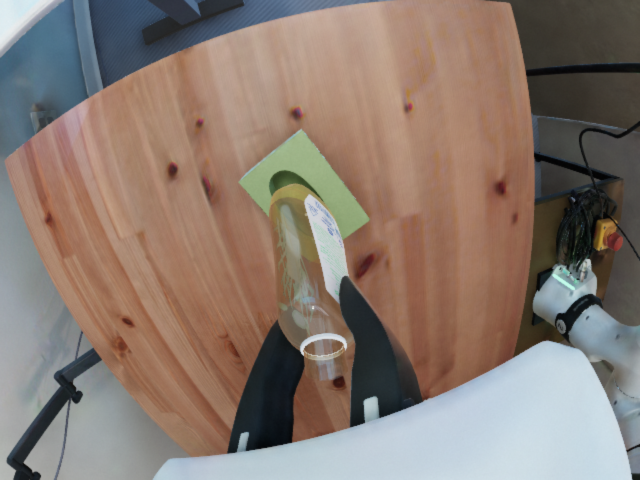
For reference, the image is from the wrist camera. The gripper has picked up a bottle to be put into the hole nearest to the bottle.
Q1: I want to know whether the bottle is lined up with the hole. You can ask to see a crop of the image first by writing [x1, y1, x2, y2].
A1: [150, 150, 440, 440]
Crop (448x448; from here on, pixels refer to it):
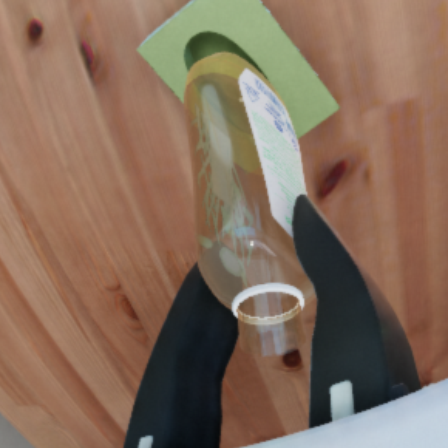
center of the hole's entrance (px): (233, 85)
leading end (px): (241, 97)
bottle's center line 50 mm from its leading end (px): (248, 157)
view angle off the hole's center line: 16 deg
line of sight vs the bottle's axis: 34 deg
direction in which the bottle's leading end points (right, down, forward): [-0.10, -0.62, 0.77]

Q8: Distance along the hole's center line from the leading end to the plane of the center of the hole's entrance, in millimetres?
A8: Unclear at this size: probably 22 to 52 mm. A closer look would settle it.
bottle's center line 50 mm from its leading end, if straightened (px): (244, 131)
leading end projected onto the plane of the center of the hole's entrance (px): (239, 82)

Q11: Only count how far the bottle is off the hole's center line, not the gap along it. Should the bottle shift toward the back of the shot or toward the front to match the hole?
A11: Toward the back

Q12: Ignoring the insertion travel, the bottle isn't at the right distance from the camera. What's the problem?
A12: It's too close to the camera.

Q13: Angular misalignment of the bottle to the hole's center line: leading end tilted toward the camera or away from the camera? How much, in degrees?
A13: toward, 16 deg

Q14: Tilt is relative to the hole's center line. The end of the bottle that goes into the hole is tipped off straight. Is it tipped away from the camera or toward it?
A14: toward

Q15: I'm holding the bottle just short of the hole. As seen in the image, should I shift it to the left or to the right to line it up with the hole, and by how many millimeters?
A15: To the left, 3.8 mm

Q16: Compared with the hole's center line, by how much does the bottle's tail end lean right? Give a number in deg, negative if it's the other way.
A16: +1
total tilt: 16 deg
